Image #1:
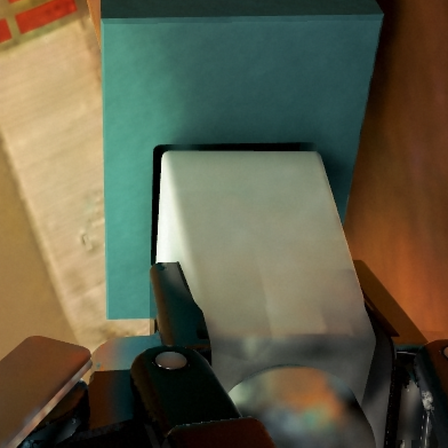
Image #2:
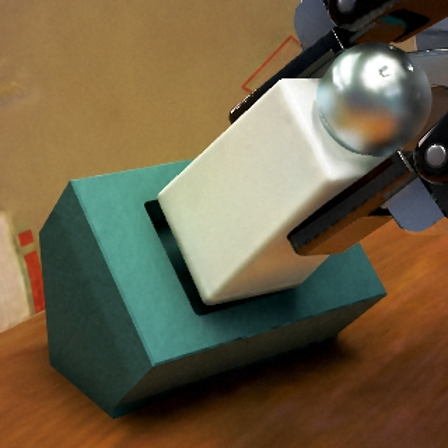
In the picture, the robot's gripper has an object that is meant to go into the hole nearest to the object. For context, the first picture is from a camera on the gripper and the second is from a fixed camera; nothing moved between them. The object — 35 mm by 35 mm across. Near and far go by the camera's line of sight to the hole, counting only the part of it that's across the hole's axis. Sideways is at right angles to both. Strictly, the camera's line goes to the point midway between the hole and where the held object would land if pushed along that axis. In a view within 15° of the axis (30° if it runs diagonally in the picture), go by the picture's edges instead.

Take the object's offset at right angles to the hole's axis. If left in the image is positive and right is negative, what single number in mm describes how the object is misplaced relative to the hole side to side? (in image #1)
-0.6 mm
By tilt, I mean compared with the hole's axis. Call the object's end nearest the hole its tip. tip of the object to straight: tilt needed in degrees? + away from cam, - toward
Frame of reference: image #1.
-4°
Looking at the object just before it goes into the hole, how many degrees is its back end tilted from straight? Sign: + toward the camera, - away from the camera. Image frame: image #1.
+4°
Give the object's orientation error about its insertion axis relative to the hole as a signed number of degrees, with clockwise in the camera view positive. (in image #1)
2°
